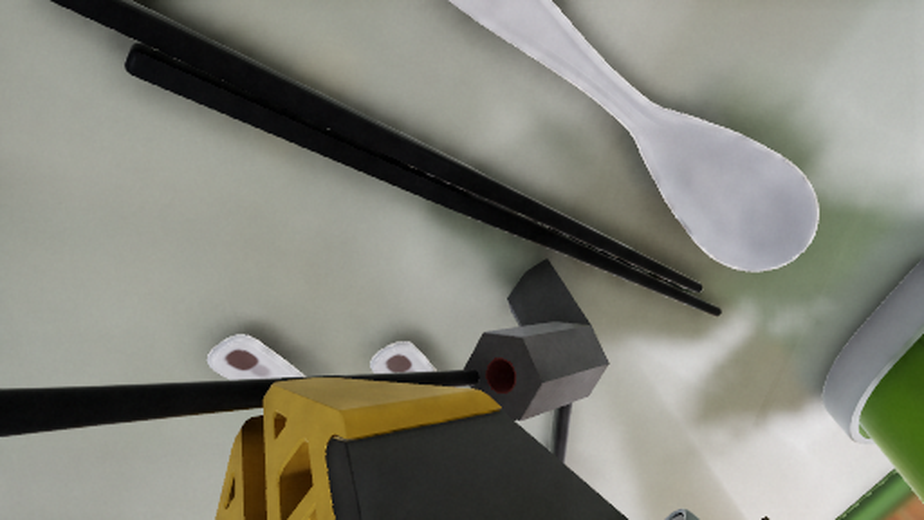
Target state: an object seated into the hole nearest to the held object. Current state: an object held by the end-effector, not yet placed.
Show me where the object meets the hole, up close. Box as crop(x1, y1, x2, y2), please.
crop(360, 270, 550, 460)
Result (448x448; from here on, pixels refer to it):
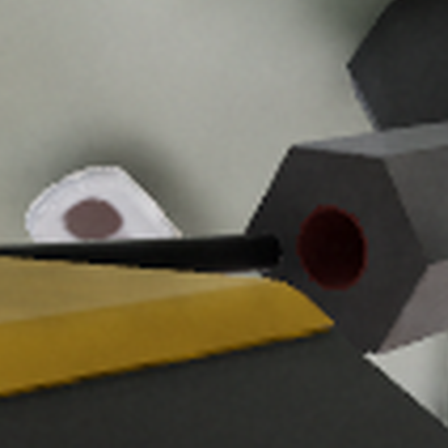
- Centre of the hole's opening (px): [332, 248]
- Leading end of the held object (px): [272, 251]
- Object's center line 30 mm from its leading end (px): [98, 264]
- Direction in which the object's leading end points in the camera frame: [0.62, 0.10, 0.78]
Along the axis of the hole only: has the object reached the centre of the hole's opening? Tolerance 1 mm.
Yes
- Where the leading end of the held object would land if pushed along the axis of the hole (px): [275, 250]
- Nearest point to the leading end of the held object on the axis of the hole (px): [329, 249]
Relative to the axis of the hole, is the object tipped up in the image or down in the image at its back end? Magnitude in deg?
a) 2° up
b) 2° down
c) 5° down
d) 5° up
d
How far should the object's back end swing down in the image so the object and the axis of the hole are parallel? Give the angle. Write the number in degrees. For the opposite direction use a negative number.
+5
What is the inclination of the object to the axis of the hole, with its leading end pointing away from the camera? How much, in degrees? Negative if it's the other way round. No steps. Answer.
0
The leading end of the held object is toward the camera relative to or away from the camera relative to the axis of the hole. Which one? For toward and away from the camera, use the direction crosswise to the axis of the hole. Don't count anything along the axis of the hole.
Away
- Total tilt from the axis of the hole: 5°
